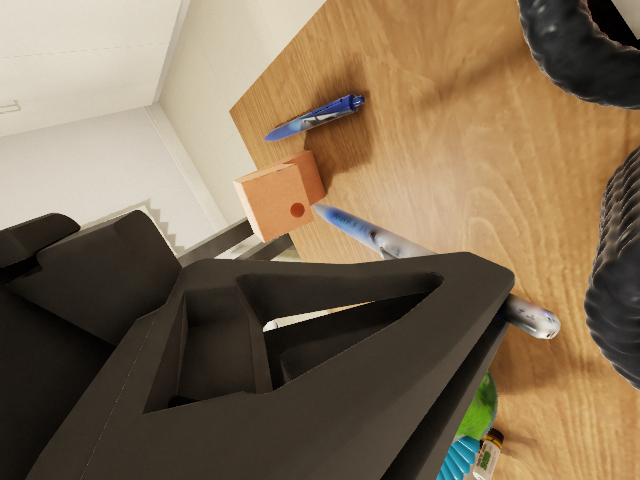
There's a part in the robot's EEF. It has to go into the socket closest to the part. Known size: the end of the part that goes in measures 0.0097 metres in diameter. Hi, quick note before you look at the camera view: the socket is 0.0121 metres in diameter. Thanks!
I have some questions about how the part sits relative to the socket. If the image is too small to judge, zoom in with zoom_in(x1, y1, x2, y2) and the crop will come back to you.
zoom_in(270, 170, 370, 270)
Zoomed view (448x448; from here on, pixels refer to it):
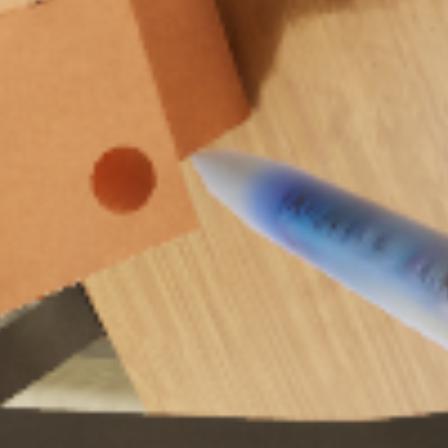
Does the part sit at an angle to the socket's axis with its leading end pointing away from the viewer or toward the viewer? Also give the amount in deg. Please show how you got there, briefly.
If it were straight, the part would be seen about 25° from end-on
It's seen about 21° from end-on
Its rear end leans 25 - 21 = 4° toward the viewer, so its leading end points away from the viewer
So: 4 degrees away
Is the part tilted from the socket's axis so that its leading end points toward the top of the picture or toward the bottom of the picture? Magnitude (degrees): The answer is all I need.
4 degrees up
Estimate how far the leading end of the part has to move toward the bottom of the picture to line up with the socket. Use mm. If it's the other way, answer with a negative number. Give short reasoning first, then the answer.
Leading end at (197, 158), socket at (123, 180)
Gap along the axis ≈ 29.0 mm
Pushed straight in, it lands at (129, 137)
Its miss has a component of 41.8 px toward the top of the picture
Scale that way ≈ 5.69 px/mm
Offset = 41.8 / 5.69 = 7.3 mm
So: 7.3
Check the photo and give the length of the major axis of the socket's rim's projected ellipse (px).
69
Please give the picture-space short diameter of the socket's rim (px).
64
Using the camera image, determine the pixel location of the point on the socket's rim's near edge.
(92, 169)
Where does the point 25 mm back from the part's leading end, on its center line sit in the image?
(257, 189)
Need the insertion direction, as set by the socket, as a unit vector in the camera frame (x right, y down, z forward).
[-0.43, -0.24, 0.87]
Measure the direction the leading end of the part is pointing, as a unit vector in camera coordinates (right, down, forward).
[-0.34, -0.29, 0.89]
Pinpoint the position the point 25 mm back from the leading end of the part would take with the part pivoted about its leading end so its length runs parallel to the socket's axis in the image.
(273, 180)
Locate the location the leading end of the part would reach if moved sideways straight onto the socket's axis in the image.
(190, 205)
